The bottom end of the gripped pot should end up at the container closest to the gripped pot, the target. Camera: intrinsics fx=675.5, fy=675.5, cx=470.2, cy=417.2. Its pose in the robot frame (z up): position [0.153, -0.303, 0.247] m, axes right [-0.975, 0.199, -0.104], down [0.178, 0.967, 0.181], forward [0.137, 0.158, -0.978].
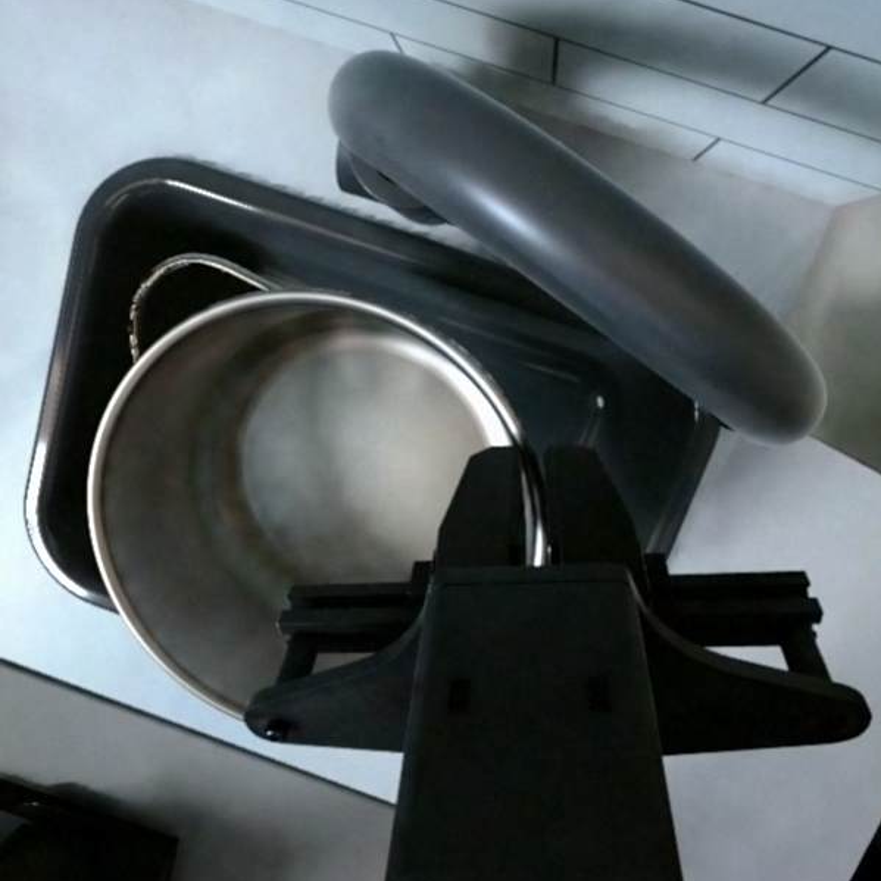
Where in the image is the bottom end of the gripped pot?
(364, 473)

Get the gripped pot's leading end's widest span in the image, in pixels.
290 px

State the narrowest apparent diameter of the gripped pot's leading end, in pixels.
271 px

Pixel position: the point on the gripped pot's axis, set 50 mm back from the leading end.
(312, 527)

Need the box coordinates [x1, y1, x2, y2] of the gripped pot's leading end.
[226, 328, 508, 607]

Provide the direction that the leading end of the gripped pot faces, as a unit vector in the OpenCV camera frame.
[0.11, -0.19, 0.97]

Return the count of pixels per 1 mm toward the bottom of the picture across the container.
2.6

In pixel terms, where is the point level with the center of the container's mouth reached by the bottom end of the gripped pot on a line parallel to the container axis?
(382, 454)

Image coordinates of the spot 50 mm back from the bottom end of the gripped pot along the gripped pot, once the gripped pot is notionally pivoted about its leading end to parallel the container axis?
(313, 525)

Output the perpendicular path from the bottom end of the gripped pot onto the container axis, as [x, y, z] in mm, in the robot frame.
[15.0, 5.4, 0.0]

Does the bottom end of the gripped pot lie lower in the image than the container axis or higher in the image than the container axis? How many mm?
Higher, 8.3 mm

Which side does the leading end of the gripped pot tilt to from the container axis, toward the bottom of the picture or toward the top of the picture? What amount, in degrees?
Up, 1°

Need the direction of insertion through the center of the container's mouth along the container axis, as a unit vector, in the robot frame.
[0.00, 0.00, -1.00]

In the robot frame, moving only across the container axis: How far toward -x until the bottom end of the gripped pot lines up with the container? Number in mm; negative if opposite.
-15.0

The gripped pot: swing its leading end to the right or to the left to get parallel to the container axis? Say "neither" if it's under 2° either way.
neither

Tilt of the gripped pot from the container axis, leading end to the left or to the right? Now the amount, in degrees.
0°

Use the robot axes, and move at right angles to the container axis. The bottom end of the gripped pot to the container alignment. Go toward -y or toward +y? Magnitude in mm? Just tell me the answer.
+y, 5.4 mm
